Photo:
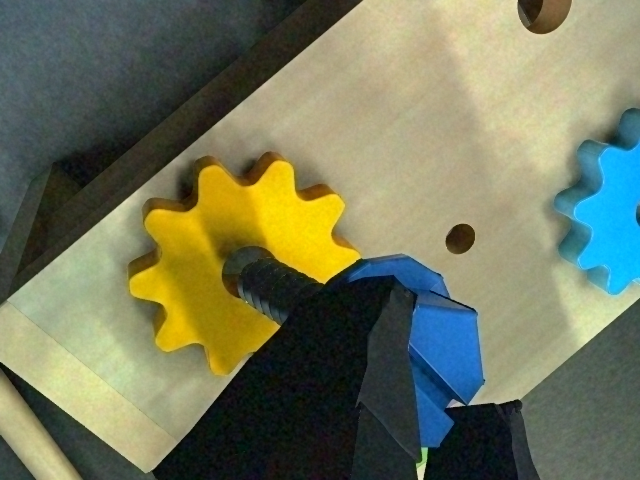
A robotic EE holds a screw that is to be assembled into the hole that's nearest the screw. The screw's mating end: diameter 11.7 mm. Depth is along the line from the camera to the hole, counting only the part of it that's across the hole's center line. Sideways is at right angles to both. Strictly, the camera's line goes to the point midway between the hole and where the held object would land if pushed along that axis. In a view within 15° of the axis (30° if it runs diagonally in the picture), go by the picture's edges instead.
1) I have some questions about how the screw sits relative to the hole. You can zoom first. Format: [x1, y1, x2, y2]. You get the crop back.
[170, 230, 300, 360]
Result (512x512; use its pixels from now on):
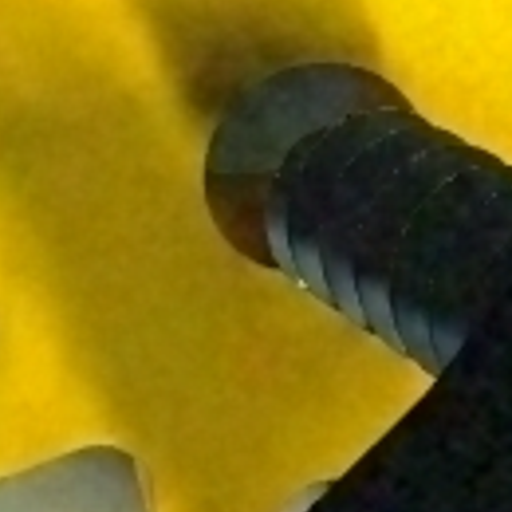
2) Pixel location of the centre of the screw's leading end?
(347, 204)
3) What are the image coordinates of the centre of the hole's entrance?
(317, 170)
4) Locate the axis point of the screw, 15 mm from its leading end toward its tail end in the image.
(477, 282)
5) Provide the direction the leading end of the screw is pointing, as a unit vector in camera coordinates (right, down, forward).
[-0.53, -0.22, 0.82]
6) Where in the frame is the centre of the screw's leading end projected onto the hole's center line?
(336, 204)
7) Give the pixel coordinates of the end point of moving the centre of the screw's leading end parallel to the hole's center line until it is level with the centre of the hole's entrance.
(328, 170)
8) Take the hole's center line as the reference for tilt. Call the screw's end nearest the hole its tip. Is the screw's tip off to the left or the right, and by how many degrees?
The left, 16°
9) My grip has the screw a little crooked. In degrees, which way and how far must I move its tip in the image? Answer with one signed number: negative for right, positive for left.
-16°
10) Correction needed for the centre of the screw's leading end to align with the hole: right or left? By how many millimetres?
left, 0.5 mm
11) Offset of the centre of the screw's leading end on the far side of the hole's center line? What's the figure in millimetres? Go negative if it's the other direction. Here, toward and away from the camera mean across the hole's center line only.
0.3
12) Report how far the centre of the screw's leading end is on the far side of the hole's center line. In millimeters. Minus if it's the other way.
0.3
